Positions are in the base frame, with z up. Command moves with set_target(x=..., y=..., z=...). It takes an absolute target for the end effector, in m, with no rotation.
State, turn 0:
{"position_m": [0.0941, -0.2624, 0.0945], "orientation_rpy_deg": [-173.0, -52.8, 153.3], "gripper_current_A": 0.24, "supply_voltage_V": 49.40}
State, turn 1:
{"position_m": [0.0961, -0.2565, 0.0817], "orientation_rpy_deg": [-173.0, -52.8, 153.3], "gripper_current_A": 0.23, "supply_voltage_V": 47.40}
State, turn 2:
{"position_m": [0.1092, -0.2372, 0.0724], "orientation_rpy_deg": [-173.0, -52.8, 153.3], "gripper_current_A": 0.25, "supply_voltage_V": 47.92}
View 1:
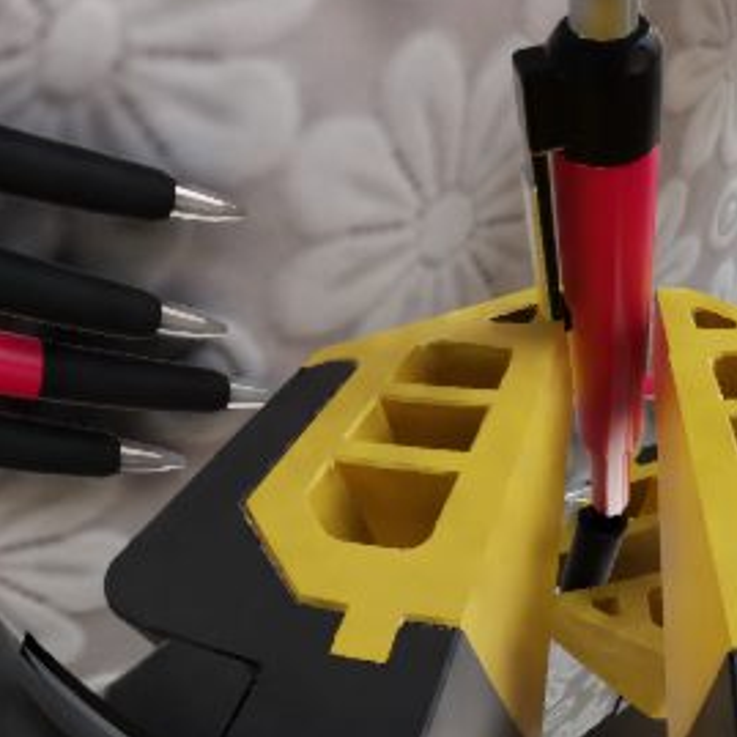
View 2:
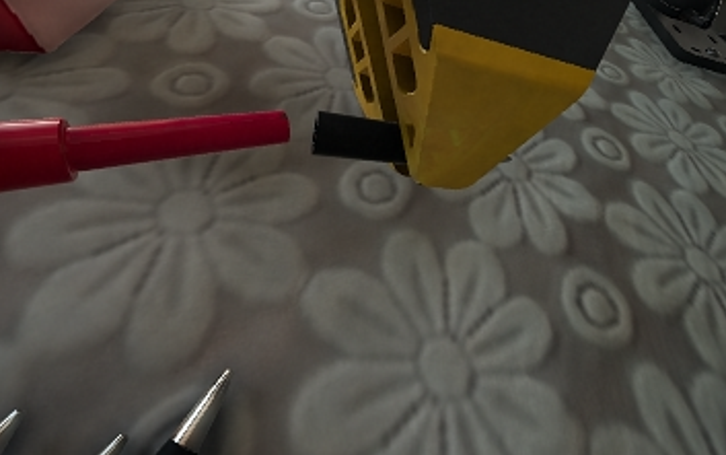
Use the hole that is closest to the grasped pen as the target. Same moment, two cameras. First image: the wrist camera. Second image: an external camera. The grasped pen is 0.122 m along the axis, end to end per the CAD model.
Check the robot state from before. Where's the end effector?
[0.1092, -0.2372, 0.0724]

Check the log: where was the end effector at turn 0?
[0.0941, -0.2624, 0.0945]
